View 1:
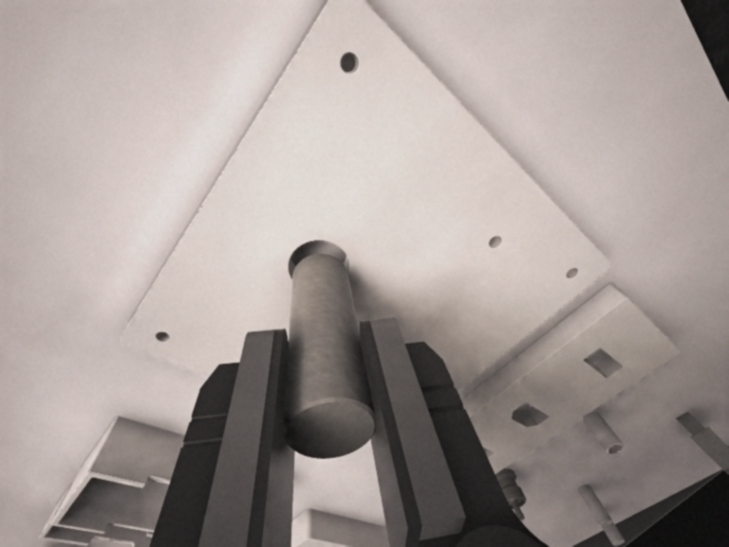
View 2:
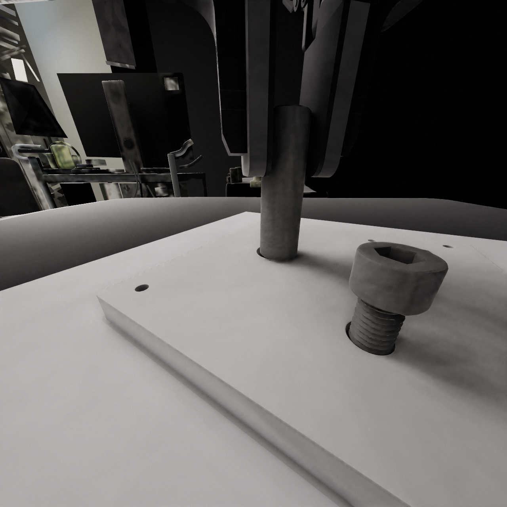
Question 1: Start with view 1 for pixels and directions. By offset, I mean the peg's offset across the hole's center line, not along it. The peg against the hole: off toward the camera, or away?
away

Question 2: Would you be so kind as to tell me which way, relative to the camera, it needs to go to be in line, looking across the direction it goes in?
Toward the camera

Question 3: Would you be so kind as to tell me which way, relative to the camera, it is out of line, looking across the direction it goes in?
Away from the camera
